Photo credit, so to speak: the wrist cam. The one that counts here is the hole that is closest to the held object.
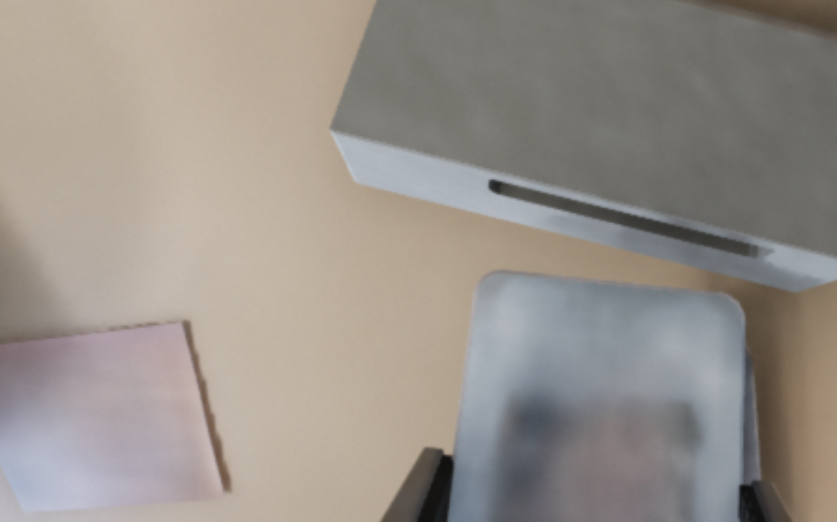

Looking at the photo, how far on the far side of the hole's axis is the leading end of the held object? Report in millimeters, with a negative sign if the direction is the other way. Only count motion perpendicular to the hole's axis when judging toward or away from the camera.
11
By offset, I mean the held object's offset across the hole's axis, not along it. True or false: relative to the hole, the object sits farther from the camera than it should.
True
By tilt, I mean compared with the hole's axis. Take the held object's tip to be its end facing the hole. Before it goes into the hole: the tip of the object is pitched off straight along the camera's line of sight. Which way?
Toward the lens
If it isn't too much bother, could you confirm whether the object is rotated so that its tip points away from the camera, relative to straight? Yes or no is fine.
No
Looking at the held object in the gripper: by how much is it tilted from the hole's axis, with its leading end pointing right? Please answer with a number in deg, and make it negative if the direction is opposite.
-7
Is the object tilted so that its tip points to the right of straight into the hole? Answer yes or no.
no
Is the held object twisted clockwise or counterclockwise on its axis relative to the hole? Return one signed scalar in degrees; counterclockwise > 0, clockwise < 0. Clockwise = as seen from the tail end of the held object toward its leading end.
5
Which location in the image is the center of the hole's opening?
[628, 220]
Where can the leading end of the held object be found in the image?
[610, 281]
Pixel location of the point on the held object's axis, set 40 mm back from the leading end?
[595, 470]
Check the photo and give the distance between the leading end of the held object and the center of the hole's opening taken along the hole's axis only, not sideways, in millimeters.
12 mm
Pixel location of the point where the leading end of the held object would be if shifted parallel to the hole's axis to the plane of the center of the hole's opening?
[620, 230]
